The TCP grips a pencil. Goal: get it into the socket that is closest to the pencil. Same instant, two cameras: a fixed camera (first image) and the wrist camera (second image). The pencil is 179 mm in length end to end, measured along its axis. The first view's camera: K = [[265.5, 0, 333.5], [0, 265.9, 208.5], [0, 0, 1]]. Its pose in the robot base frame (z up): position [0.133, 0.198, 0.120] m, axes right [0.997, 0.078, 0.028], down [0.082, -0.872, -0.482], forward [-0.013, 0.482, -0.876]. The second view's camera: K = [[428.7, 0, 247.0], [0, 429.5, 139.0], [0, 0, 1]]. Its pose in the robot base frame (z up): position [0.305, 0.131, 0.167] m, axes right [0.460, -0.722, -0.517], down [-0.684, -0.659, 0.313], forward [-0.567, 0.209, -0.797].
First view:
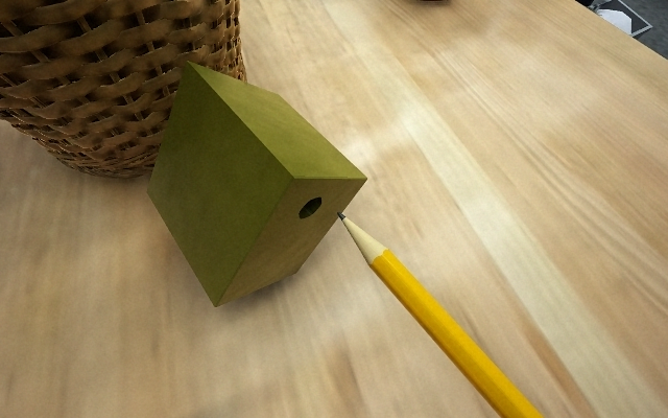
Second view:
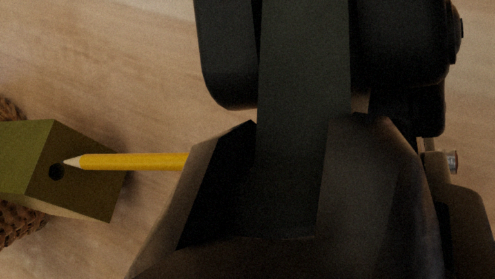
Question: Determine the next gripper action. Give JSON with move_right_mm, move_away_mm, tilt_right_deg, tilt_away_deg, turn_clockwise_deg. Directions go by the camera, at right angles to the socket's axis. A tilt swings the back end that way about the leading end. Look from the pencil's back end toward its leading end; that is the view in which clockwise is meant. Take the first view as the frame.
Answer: {"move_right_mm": -5.3, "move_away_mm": -1.8, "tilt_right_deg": 1, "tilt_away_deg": -4, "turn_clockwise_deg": 0}
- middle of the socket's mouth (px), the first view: (310, 208)
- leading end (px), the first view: (337, 211)
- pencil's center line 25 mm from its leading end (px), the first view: (395, 276)
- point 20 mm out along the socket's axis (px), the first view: (354, 256)
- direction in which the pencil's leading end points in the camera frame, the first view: [-0.64, -0.71, 0.30]
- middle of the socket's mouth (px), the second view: (56, 171)
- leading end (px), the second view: (60, 161)
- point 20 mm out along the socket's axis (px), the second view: (81, 173)
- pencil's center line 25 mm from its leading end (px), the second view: (95, 161)
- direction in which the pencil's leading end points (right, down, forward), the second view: [-0.87, 0.03, 0.49]
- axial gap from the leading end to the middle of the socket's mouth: 6 mm
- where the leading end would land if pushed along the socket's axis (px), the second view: (53, 161)
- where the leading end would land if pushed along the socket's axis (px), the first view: (324, 198)
